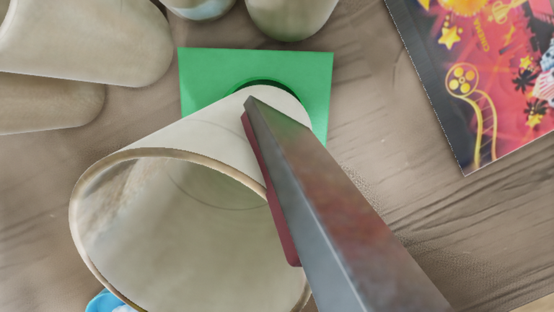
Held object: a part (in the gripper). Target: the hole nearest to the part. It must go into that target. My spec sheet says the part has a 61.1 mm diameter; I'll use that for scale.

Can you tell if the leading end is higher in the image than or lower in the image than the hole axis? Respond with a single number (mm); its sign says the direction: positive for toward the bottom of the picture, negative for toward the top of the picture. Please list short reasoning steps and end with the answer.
Leading end at (263, 135), hole at (262, 125)
Gap along the axis ≈ 8.6 mm
Pushed straight in, it lands at (264, 133)
Its miss has a component of 7.9 px toward the bottom of the picture
Scale that way ≈ 1.5 px/mm
Offset = 7.9 / 1.5 = 5.3 mm
Answer: 5.3
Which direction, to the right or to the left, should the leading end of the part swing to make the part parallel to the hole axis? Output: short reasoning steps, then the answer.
Leading end at (263, 135)
50 mm back along its center line: (241, 173)
If it were straight, that would be at (255, 151)
The difference has a component of 15.4 px to the left
At about 2.37 px/mm, that's 15.4 / 2.37 = 6.5 mm
Its rear end leans asin(6.5 / 50) = 7° that way, so its leading end points to the right
Answer: left
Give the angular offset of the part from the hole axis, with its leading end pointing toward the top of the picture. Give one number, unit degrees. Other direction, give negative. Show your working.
Leading end at (263, 135)
50 mm back along its center line: (241, 173)
If it were straight, that would be at (255, 151)
The difference has a component of 22.7 px toward the bottom of the picture
At about 2.3 px/mm, that's 22.7 / 2.3 = 9.9 mm
Its rear end leans asin(9.9 / 50) = 11° that way, so its leading end points toward the top of the picture
Answer: 11
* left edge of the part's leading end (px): (217, 133)
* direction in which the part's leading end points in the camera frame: [0.14, -0.41, 0.90]
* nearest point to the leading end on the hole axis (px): (261, 127)
